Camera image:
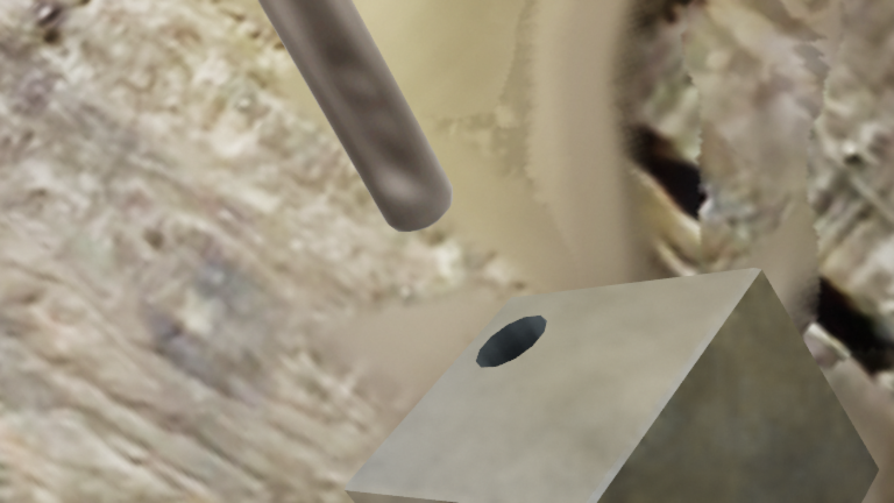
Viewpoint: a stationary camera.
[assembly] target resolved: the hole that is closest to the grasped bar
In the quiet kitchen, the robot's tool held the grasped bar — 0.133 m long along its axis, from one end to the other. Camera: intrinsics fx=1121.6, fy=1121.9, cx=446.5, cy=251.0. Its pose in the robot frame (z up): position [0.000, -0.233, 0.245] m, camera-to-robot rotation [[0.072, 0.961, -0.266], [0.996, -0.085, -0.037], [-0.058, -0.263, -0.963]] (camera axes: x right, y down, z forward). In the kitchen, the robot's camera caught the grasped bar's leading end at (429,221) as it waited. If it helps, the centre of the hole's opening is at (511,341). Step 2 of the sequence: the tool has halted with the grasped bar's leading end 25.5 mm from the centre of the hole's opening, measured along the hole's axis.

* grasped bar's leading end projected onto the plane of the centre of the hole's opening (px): (512,341)
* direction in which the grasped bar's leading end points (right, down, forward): [0.46, 0.79, 0.40]
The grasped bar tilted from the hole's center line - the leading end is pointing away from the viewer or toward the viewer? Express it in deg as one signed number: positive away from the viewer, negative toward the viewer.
6
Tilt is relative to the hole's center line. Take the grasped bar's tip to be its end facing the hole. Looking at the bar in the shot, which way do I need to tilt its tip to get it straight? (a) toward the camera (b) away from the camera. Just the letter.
a
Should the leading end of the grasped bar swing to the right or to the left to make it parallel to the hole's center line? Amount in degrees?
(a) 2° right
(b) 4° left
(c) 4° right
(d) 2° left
c
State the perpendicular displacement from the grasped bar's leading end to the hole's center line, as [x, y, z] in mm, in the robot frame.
[-0.2, -0.2, -0.5]
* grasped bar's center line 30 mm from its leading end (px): (336,61)
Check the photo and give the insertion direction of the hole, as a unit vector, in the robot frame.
[0.71, 0.46, -0.53]
